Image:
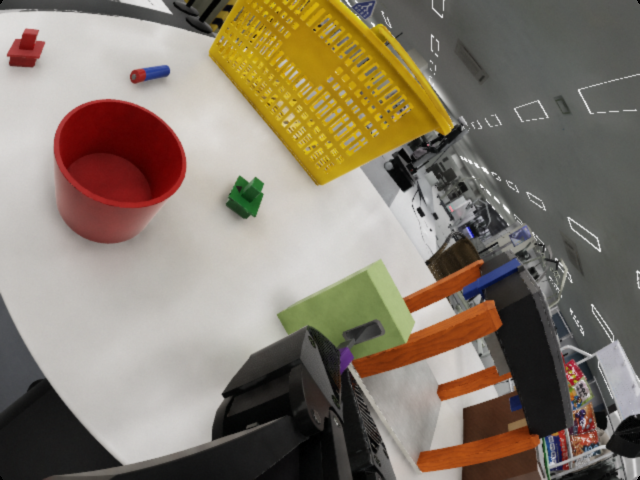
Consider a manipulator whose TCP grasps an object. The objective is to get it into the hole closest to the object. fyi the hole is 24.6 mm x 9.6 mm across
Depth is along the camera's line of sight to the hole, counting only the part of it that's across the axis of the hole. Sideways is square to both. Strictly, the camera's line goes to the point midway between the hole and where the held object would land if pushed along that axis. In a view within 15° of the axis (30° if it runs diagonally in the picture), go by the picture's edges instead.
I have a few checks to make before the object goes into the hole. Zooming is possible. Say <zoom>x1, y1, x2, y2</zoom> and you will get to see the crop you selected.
<zoom>310, 280, 410, 380</zoom>
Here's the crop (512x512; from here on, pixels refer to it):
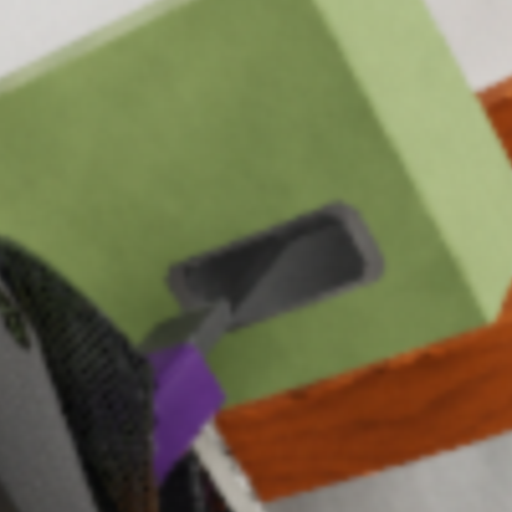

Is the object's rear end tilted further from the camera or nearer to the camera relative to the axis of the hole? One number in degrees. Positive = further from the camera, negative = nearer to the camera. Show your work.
If it were straight, the object would be seen about 38° from end-on
It's seen about 43° from end-on
Its rear end leans 43 - 38 = 5° further from the camera, so its leading end points nearer to the camera
Answer: 5

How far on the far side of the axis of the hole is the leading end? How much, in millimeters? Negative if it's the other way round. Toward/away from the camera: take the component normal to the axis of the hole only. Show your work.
Leading end at (207, 308), hole at (272, 273)
Gap along the axis ≈ 2.3 mm
Pushed straight in, it lands at (214, 300)
Its miss has a component of 57.1 px further from the camera
Scale that way ≈ 6.38 px/mm
Offset = 57.1 / 6.38 = 8.9 mm
Answer: 8.9

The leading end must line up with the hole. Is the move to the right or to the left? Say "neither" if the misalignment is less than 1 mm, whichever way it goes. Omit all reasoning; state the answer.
Right

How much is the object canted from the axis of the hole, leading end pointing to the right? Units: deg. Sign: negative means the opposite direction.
0

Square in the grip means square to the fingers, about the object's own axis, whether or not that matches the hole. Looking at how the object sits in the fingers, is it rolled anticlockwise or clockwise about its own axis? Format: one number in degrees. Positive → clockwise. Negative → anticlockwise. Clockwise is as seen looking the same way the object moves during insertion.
-1

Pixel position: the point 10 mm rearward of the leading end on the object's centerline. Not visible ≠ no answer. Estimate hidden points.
(170, 351)
